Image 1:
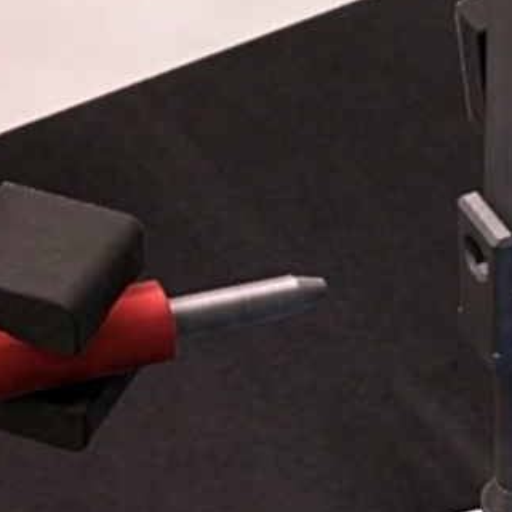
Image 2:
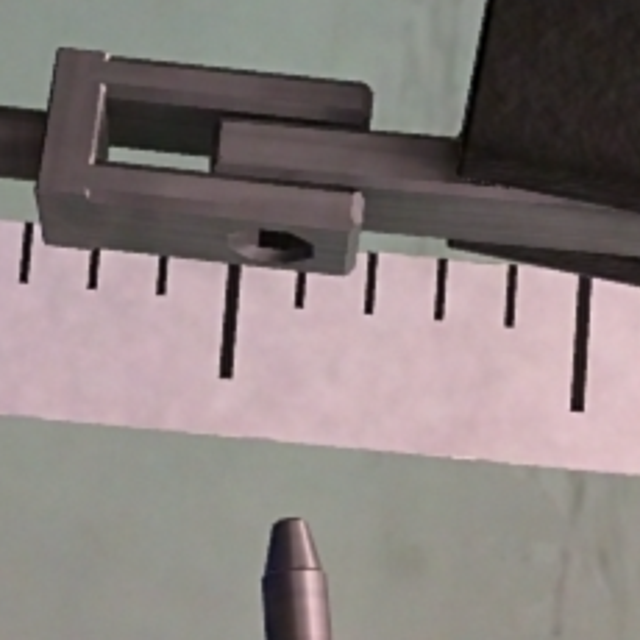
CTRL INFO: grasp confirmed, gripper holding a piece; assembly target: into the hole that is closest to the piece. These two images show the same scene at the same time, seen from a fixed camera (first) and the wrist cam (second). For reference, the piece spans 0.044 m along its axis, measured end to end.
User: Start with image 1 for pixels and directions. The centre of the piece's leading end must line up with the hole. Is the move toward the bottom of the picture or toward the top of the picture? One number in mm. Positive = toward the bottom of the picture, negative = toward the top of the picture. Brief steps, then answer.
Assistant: Leading end at (324, 288), hole at (476, 257)
Gap along the axis ≈ 22.3 mm
Pushed straight in, it lands at (474, 236)
Its miss has a component of 20.4 px toward the top of the picture
Scale that way ≈ 7.24 px/mm
Offset = 20.4 / 7.24 = 2.8 mm
Answer: +2.8

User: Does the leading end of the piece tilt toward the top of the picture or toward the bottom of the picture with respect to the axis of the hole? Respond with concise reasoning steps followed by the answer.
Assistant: Leading end at (324, 288)
30 mm back along its center line: (96, 335)
If it were straight, that would be at (100, 365)
The difference has a component of 29.7 px toward the top of the picture
At about 8.21 px/mm, that's 29.7 / 8.21 = 3.6 mm
Its tail end leans asin(3.6 / 30) = 7° that way, so its leading end points toward the bottom of the picture
Answer: Down

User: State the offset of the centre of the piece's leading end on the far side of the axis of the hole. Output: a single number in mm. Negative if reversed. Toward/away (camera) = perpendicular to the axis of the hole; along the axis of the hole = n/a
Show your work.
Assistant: Image 1: leading end at (324, 288), hole at (476, 257)
Image 2: leading end at (289, 521), hole at (271, 245)
Let g be the gap along the axis, d the offset away from image 1's camera, and s the offset downward in image 1
s ≈ -2.8 mm
In image 1 it looks 20.2 mm out along the axis: 0.94 g + 0.33 d = 20.2
In image 2 it looks 3.7 mm across the axis (right is positive): -0.72 d - 0.69 s = 3.7
Solving: g = 22.4 mm, d = -2.5 mm
Answer: -2.5

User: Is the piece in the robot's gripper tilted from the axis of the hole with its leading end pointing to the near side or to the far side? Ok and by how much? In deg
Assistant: 8° to the far side
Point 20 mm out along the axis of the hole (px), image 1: (344, 304)
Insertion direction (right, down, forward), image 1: [0.86, -0.35, 0.38]
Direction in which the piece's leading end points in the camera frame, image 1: [0.83, -0.23, 0.51]
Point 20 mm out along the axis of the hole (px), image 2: (244, 486)
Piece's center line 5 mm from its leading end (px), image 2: (294, 586)
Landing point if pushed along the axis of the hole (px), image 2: (317, 249)
